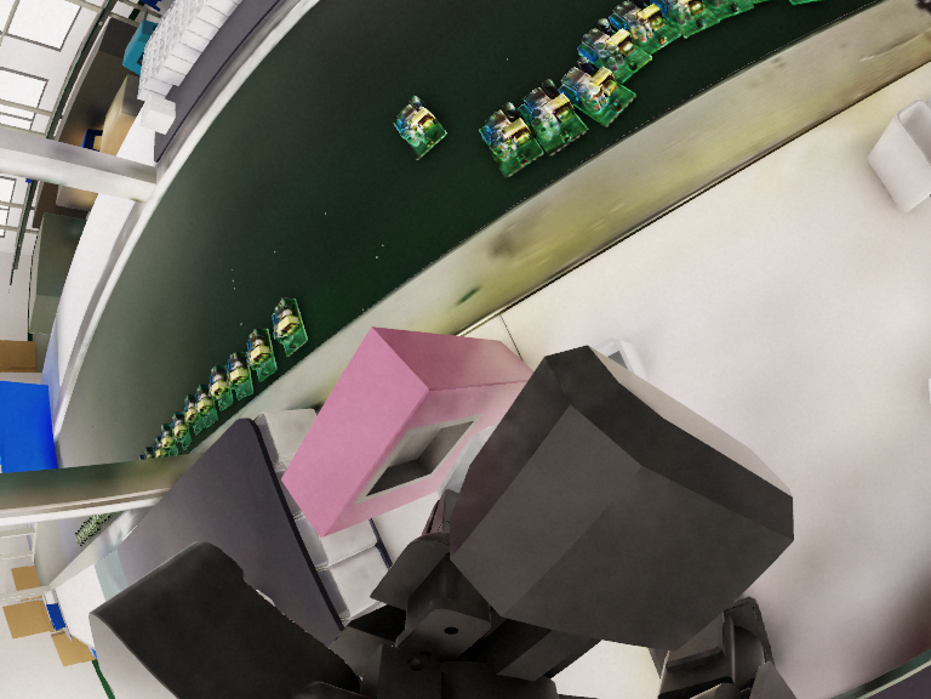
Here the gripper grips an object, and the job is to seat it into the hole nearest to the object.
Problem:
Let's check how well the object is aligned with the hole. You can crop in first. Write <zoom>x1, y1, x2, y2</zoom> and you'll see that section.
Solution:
<zoom>280, 240, 620, 580</zoom>
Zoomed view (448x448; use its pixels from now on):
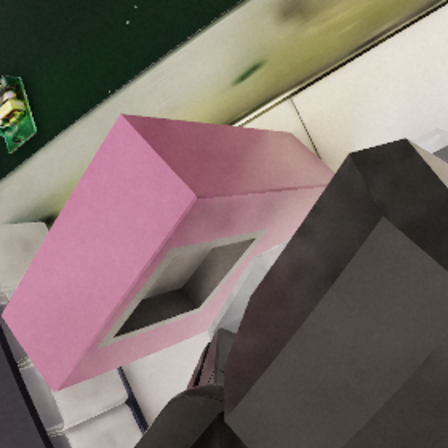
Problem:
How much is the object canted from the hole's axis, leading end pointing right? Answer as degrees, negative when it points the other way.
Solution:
-4
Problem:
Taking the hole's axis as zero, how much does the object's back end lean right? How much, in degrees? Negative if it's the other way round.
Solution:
4
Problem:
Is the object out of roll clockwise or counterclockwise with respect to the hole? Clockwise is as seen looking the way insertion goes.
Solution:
counterclockwise
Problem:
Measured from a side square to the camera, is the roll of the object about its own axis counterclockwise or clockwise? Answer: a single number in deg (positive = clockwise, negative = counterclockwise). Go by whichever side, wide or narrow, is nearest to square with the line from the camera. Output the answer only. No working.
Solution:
-35
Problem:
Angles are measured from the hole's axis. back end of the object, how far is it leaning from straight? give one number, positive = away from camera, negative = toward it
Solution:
-2°
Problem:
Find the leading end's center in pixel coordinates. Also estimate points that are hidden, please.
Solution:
[271, 272]
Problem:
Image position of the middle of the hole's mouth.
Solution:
[188, 286]
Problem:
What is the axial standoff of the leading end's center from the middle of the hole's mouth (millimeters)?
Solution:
14.8 mm
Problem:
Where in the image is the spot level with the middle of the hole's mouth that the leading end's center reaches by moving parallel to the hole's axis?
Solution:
[241, 241]
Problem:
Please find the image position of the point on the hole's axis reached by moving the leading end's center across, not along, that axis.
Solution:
[218, 319]
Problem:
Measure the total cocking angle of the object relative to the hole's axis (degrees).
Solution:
5 deg
